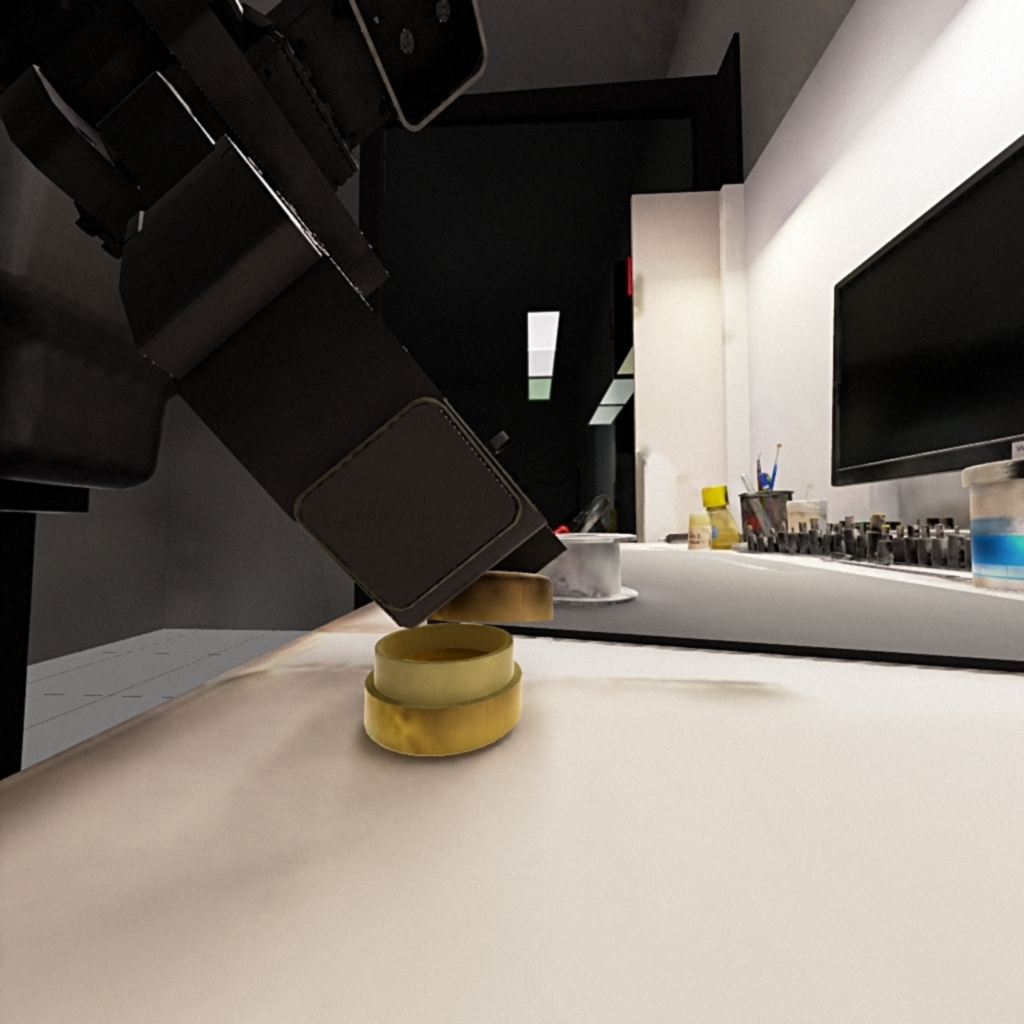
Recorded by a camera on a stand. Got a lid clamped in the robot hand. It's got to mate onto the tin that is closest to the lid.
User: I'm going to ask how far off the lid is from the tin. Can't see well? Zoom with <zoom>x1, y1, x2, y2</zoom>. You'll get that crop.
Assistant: <zoom>250, 430, 650, 830</zoom>
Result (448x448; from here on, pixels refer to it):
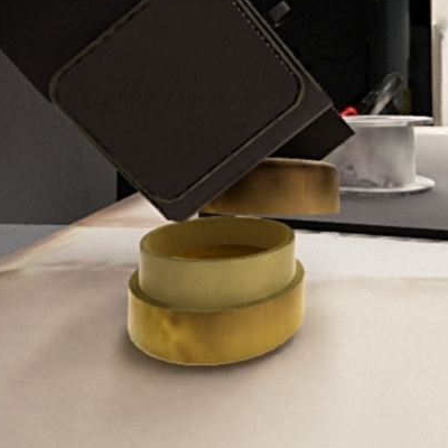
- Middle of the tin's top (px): [220, 234]
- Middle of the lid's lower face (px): [253, 209]
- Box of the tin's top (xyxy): [140, 215, 294, 261]
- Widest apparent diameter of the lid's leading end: 175 px
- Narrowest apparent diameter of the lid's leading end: 8 px
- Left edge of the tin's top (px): [141, 237]
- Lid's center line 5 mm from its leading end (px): [254, 180]
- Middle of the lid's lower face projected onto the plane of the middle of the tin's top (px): [253, 236]
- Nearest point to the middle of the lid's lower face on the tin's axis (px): [220, 207]
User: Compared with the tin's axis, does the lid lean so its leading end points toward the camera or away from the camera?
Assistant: Toward
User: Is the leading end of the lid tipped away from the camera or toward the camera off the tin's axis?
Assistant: Toward
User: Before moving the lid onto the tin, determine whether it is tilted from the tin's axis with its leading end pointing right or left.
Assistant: Left
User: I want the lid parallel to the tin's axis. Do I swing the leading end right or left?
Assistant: Right
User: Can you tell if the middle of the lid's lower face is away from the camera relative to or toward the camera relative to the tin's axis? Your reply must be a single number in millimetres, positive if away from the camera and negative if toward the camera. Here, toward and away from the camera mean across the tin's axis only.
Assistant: -2.3
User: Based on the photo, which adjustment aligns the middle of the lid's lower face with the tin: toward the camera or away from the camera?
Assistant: Away
